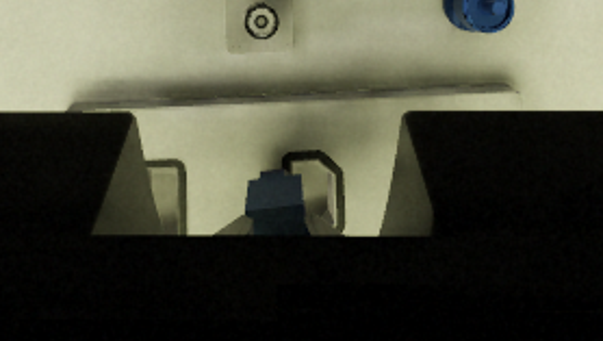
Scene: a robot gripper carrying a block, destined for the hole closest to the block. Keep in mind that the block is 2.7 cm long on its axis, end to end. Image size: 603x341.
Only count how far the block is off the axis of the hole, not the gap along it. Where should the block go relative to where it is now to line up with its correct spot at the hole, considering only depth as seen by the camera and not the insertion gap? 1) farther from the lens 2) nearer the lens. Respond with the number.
1
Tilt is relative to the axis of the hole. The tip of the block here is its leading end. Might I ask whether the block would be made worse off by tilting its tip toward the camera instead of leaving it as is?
Yes
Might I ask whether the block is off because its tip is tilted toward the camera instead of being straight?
Yes
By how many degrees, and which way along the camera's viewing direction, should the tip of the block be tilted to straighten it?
4° away from the camera
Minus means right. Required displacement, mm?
-8 mm
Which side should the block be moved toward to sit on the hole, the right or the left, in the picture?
right
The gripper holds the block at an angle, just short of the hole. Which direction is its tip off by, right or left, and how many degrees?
Right, 5 degrees
